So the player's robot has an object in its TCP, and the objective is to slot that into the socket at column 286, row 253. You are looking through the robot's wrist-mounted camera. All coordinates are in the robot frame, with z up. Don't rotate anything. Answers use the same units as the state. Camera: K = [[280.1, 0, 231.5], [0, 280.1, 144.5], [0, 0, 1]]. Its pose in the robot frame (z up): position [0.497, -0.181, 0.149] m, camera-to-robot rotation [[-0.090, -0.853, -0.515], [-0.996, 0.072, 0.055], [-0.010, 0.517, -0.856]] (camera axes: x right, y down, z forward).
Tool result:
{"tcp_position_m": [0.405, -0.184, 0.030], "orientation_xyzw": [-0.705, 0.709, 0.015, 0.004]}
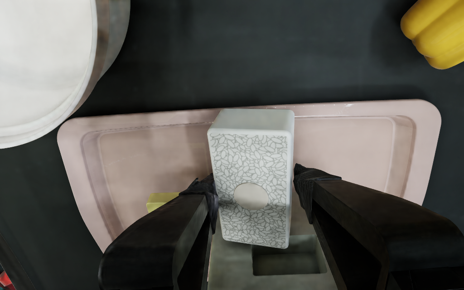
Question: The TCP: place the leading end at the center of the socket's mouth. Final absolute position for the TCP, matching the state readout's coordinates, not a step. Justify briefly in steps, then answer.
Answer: Now at [0.405, -0.184, 0.030]
Move by [-0.003, -0.014, 0.015]
x: 0.405 - 0.003 = 0.402
y: -0.184 - 0.014 = -0.198
z: 0.030 + 0.015 = 0.045
=> [0.402, -0.198, 0.045]

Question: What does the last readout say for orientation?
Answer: [-0.705, 0.709, 0.015, 0.004]
